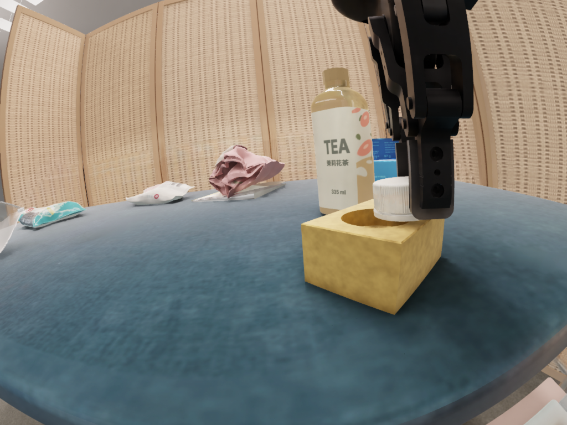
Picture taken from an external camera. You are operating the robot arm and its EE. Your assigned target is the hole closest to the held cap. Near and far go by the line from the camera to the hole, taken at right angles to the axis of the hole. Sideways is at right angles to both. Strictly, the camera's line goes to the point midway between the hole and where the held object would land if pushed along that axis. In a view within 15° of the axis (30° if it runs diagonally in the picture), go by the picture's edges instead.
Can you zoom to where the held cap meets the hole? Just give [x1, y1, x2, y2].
[280, 130, 470, 320]
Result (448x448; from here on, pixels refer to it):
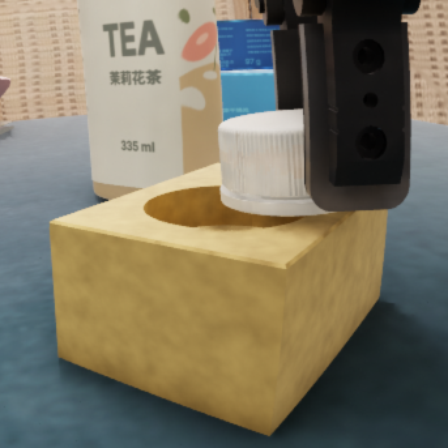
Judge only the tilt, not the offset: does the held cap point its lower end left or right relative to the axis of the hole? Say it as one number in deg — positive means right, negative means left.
+4
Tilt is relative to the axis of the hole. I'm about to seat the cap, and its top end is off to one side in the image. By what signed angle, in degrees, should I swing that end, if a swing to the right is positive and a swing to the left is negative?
4°
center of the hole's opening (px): [228, 204]
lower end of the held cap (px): [296, 194]
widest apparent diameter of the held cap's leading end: 151 px
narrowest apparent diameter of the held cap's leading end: 39 px
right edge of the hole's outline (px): [313, 205]
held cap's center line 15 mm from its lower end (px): [293, 132]
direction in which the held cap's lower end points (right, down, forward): [0.15, 0.97, 0.20]
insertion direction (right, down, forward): [0.09, 0.97, 0.22]
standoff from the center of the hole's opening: 1 mm
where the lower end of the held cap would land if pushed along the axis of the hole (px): [296, 200]
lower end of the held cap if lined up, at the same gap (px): [228, 198]
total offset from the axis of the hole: 18 mm
